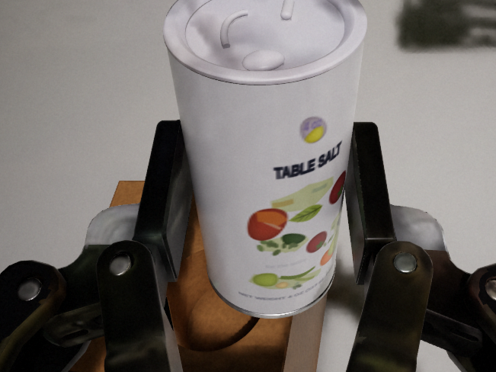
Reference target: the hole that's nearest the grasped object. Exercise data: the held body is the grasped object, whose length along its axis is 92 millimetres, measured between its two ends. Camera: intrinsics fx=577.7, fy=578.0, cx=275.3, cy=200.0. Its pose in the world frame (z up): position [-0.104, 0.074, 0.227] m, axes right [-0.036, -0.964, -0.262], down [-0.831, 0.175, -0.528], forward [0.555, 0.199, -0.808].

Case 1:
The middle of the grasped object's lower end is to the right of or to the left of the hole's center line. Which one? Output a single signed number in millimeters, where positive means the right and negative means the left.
+29.2

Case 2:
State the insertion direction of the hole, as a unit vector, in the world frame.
[0.00, 0.00, -1.00]

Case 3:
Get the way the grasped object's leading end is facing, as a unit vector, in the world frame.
[-0.11, 0.25, -0.96]

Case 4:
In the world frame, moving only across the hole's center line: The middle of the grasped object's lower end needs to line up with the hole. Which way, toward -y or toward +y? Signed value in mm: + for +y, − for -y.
+29.1

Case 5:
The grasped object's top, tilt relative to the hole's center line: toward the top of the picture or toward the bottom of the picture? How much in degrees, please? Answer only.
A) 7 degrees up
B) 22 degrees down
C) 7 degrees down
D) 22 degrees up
A

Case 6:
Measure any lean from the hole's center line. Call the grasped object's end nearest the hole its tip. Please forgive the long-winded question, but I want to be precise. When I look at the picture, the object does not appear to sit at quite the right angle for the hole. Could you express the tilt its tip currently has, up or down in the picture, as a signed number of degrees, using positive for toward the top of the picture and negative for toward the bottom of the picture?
-7°

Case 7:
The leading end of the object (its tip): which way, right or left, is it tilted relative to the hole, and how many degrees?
Left, 14°
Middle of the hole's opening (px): (212, 296)
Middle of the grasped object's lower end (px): (271, 263)
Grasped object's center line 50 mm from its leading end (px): (267, 156)
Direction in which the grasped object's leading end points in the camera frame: [0.01, 0.64, 0.77]
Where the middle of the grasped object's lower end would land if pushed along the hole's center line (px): (288, 292)
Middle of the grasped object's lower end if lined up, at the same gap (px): (188, 269)
